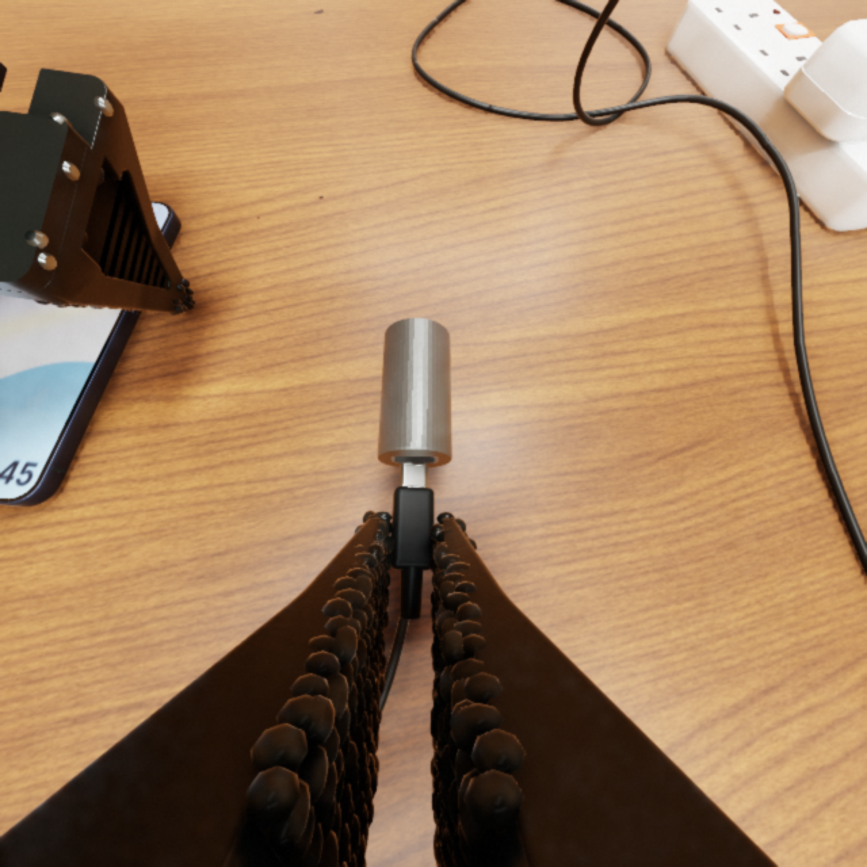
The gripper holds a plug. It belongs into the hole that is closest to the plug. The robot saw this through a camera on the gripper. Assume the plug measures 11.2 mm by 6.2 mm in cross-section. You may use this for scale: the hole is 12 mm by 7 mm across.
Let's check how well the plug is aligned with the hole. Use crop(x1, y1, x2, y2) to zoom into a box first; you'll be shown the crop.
crop(310, 390, 550, 630)
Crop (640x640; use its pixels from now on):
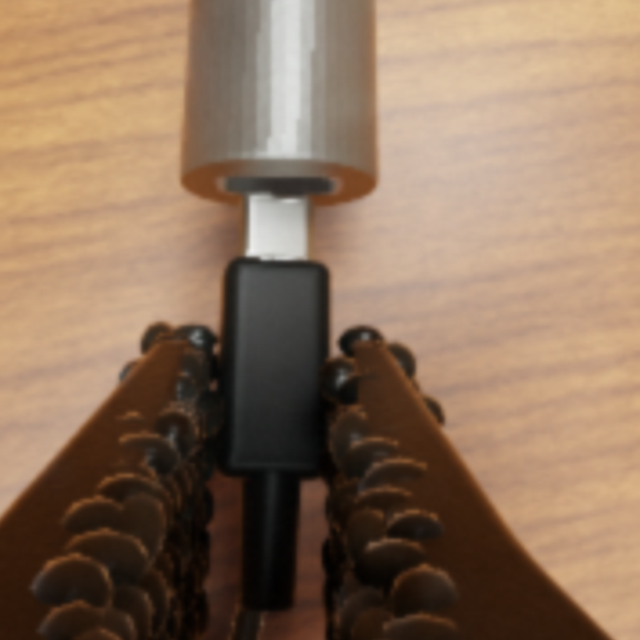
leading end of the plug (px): (278, 195)
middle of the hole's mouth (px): (279, 185)
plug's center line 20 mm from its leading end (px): (273, 384)
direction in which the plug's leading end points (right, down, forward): [0.00, -0.91, 0.41]
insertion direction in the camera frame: [0.00, -0.94, 0.33]
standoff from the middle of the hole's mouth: 0.6 mm
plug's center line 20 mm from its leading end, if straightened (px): (273, 385)
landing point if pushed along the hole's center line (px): (278, 190)
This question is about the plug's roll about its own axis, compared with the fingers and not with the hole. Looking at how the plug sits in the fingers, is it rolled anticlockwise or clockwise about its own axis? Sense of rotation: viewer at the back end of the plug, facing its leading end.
clockwise
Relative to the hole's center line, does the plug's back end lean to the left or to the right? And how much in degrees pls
0.2° left
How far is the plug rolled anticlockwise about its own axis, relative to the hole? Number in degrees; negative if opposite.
-12.0
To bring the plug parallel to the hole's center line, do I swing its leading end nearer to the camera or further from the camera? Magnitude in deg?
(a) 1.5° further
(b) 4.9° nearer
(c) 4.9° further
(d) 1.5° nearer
b
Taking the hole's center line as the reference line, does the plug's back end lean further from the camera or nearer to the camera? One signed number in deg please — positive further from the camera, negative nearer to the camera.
-4.9
